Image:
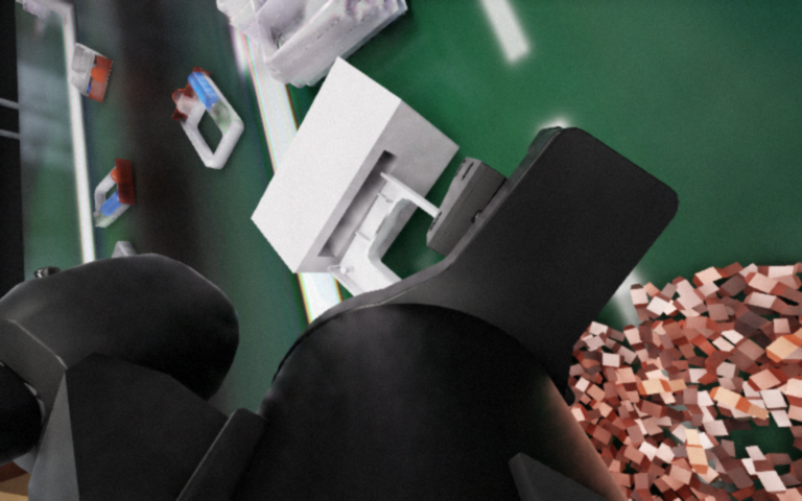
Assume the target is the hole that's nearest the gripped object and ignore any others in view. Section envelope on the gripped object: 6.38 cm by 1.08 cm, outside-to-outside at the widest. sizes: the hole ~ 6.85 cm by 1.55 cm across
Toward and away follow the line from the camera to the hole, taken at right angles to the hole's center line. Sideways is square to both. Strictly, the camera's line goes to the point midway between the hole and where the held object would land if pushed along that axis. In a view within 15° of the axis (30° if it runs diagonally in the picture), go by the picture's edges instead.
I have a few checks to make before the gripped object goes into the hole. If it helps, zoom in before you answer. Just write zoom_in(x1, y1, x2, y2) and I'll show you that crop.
zoom_in(220, 100, 480, 360)
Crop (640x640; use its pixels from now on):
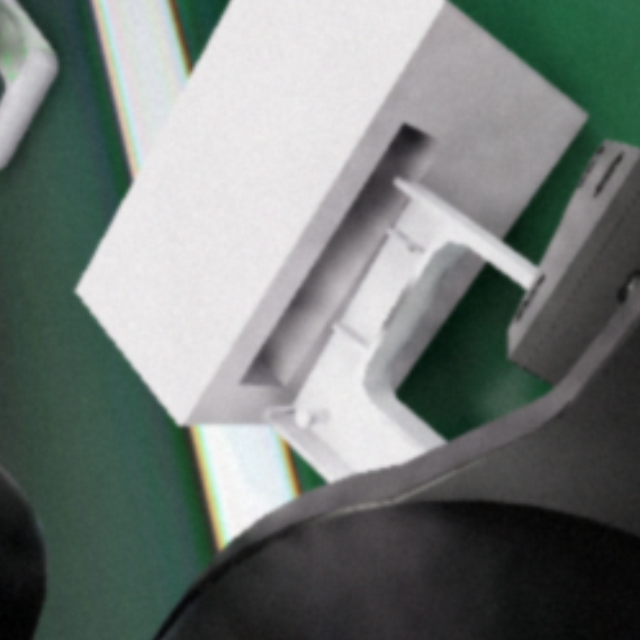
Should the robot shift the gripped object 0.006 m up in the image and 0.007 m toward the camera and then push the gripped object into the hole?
Not yet. Tilt the gripped object's tail end 5 degrees down in the image and 4 degrees toward the camera, pivoting on its leading end. Then make that move, and guide it straight in.
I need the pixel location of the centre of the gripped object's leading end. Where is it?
[339, 304]
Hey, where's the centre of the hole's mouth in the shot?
[339, 266]
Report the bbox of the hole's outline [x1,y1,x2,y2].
[237, 121, 444, 387]
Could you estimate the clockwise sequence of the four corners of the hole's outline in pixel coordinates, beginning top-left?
[403, 121], [444, 143], [285, 387], [237, 384]
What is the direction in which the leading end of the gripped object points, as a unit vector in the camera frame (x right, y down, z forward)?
[-0.72, -0.59, 0.37]
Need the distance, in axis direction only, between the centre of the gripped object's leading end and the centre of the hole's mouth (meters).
0.002 m
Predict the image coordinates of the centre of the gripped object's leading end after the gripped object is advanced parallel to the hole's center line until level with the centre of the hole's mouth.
[333, 297]
